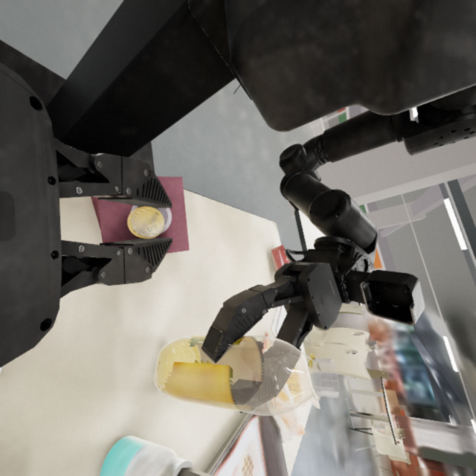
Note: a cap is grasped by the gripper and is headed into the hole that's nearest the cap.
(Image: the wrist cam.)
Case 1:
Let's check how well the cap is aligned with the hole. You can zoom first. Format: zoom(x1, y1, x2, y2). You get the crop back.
zoom(90, 190, 190, 290)
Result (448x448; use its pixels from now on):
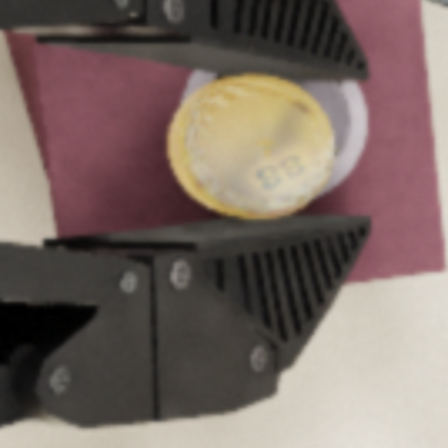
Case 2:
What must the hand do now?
Tilt the cap's tail end 9° left, pivoting on its leading end. Move the cap 7.3 mm right and 6.3 mm up in the image. Then push it straight in.
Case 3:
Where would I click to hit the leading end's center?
(246, 146)
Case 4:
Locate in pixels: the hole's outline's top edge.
(275, 49)
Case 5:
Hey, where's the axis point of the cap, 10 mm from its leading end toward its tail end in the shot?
(255, 147)
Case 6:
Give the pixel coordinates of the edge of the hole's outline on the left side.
(199, 119)
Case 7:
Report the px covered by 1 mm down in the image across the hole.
4.2
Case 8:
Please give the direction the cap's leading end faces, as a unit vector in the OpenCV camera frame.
[-0.57, -0.07, 0.82]
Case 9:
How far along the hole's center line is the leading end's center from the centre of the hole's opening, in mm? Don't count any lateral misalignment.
Hard to tell from nearly end-on: roughly 7 to 31 mm. A side view would settle it.
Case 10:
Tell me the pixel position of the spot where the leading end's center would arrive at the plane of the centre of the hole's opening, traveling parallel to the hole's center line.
(244, 146)
